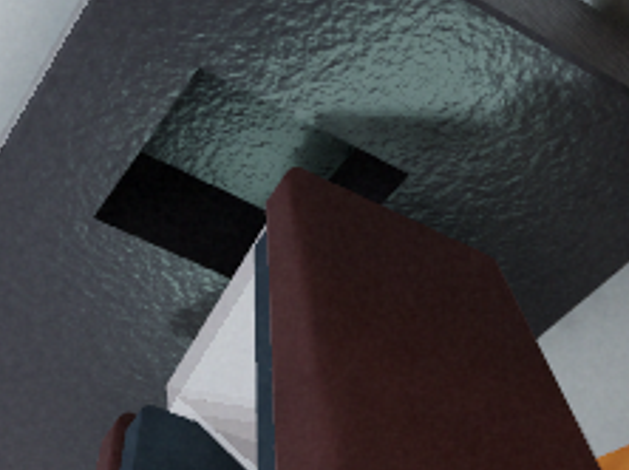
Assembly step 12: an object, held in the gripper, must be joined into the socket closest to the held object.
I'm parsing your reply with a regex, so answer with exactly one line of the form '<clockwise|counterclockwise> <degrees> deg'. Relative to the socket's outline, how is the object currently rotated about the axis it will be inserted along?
counterclockwise 3.5 deg

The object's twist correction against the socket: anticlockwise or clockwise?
The twist correction is clockwise.

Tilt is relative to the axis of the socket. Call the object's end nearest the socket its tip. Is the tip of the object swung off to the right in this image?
No.

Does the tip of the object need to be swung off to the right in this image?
Yes.

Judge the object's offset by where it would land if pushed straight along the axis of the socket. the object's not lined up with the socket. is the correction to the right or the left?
to the left

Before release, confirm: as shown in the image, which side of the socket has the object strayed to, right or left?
Right

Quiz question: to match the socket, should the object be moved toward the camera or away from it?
Toward it

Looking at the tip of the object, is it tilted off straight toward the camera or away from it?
Away
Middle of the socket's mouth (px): x=247, y=196
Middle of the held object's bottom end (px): x=319, y=327
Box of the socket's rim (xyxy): [92, 66, 409, 304]
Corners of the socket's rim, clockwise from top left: x=199, y=66, x=409, y=174, x=288, y=304, x=92, y=217
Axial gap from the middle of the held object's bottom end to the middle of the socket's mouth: 7.1 mm
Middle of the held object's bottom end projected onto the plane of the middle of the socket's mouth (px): x=318, y=268
